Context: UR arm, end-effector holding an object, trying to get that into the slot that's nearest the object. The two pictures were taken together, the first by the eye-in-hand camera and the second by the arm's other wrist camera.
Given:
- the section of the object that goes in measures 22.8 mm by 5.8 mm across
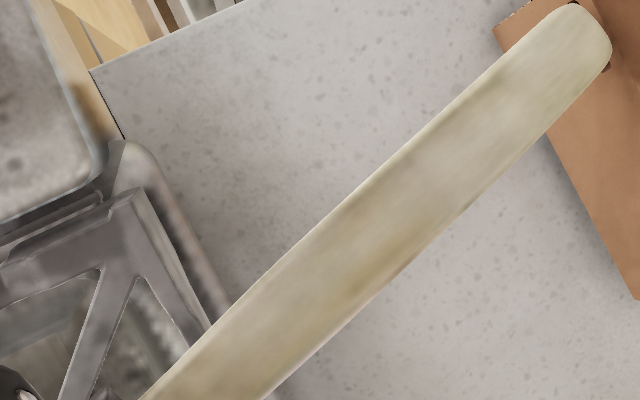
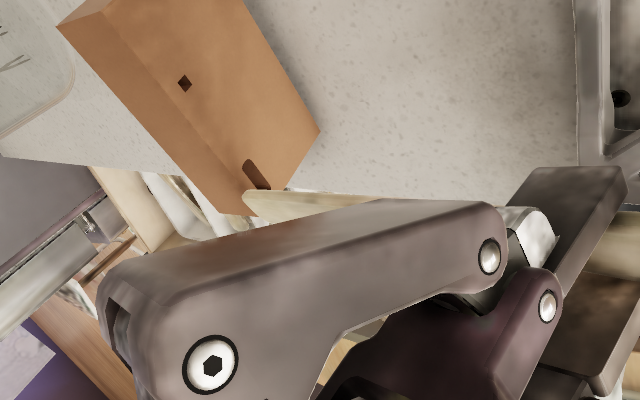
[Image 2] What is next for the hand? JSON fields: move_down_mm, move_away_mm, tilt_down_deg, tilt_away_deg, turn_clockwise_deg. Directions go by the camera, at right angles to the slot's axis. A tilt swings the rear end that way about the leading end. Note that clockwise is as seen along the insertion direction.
{"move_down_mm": -14.5, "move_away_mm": 8.0, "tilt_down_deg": 0, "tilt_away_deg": 16, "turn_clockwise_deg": 1}
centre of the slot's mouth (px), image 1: [587, 37]
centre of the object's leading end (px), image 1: [594, 23]
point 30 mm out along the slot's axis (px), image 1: [508, 81]
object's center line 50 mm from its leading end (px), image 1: [482, 131]
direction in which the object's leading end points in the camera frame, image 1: [0.72, -0.66, 0.23]
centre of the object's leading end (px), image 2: [253, 205]
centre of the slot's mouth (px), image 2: [257, 178]
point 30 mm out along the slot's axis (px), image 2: [299, 179]
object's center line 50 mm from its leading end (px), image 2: [306, 211]
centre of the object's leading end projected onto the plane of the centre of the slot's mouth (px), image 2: [244, 204]
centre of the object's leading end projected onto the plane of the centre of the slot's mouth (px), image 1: [612, 13]
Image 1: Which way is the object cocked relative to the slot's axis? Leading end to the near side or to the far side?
far side
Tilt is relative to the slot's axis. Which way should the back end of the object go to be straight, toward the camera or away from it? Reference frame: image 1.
Away from the camera, by 10°.
